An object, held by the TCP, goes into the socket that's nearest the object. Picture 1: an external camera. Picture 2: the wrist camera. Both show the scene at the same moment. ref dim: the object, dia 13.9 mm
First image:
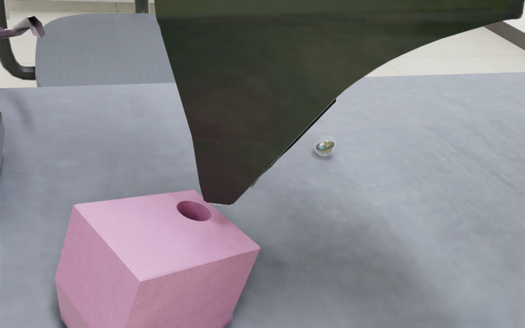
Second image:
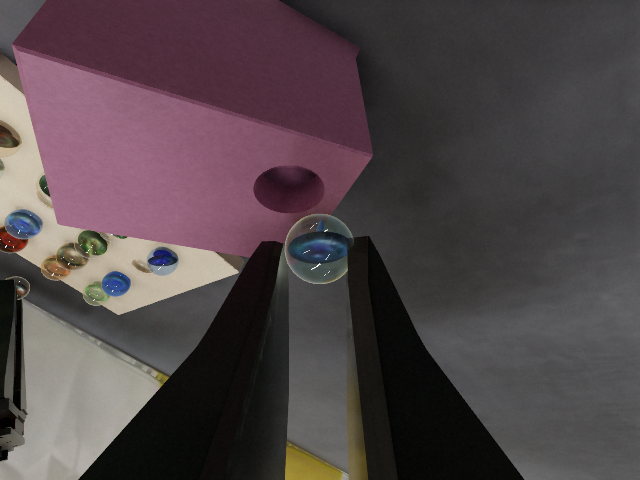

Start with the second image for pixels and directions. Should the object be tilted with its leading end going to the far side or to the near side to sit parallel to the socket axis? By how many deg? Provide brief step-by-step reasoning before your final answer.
If it were straight, the object would be seen about 53° from end-on
It's seen about 55° from end-on
Its tail end leans 55 - 53 = 2° to the far side, so its leading end points to the near side
Final answer: 2° to the far side
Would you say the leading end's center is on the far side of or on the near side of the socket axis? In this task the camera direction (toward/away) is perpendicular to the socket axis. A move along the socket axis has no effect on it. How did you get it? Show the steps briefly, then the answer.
The second image: leading end at (318, 220), socket at (289, 191)
The first image: leading end at (212, 202), socket at (194, 210)
Let g be the gap along the axis, d the offset away from the second image's camera, and s the offset to the right in the second image
s ≈ 5.7 mm
In the second image it looks 5.9 mm out along the axis: 0.75 g + 0.66 d - 0.03 s = 5.9
In the first image it looks 5.9 mm across the axis (right is positive): 0.94 d + 0.33 s = 5.9
Solving: g = 4.3 mm, d = 4.3 mm
Final answer: far side
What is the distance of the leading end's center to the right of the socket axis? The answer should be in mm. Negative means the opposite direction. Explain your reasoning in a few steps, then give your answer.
Leading end at (318, 220), socket at (289, 191)
Gap along the axis ≈ 4.4 mm
Pushed straight in, it lands at (317, 203)
Its miss has a component of 27.4 px right
Scale that way ≈ 4.77 px/mm
Offset = 27.4 / 4.77 = 5.7 mm
Final answer: 5.7
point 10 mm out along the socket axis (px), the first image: (201, 189)
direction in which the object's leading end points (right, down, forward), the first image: [-0.38, 0.85, 0.36]
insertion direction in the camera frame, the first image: [-0.35, 0.87, 0.36]
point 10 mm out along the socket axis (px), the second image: (289, 231)
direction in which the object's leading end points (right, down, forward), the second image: [-0.06, -0.85, 0.53]
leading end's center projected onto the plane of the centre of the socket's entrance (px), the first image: (209, 211)
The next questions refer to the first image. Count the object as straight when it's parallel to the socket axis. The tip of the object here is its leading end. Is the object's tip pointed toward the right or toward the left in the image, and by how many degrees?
Toward the left, 2°
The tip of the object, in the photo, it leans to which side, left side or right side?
left
